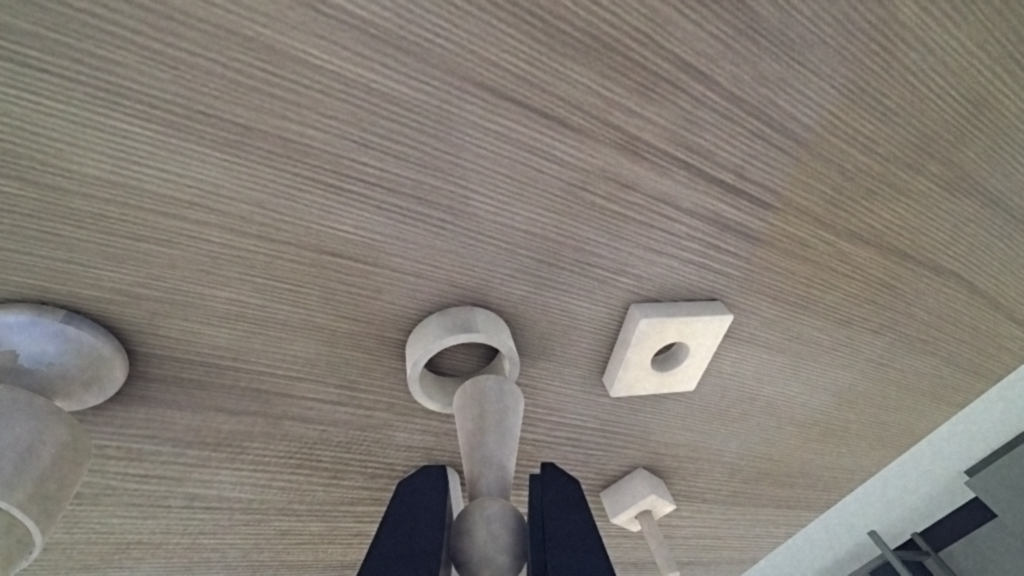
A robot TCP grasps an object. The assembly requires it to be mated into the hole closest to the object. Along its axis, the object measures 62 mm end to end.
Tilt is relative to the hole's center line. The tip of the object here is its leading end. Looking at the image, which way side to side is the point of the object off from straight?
Right
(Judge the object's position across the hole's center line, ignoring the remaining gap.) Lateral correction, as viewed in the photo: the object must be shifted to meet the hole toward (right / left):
Left
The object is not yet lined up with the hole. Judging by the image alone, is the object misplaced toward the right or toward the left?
Toward the right
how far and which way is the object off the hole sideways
6.0 mm right
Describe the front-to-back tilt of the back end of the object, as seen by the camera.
Leaning toward the camera
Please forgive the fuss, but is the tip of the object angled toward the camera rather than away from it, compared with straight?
No
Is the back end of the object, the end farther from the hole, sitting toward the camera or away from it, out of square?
Toward the camera
